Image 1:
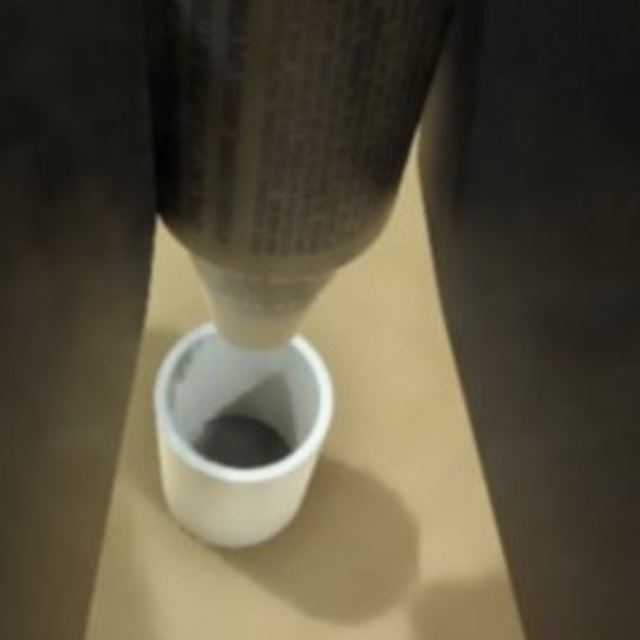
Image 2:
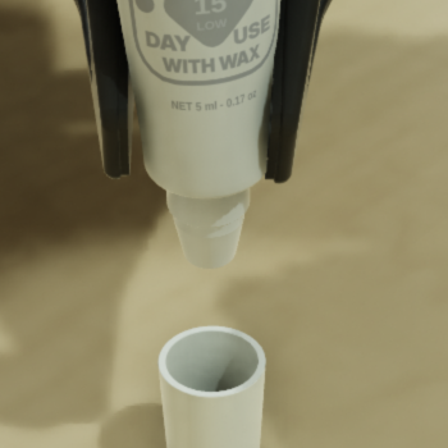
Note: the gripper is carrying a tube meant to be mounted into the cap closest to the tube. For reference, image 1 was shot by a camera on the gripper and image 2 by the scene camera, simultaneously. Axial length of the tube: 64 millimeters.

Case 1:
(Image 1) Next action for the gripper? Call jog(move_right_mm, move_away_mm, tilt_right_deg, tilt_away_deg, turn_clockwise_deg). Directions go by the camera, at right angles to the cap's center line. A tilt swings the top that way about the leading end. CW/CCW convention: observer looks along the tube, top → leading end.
jog(0.0, 1.6, 0, -5, 0)
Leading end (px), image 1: (256, 315)
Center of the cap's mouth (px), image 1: (244, 395)
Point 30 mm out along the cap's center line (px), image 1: (272, 202)
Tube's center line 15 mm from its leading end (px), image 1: (273, 187)
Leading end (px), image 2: (209, 254)
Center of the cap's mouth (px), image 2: (211, 360)
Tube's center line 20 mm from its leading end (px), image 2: (205, 131)
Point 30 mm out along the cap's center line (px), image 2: (206, 180)
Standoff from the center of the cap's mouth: 17 mm
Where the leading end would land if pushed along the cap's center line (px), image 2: (212, 353)
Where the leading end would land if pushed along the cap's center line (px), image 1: (242, 412)
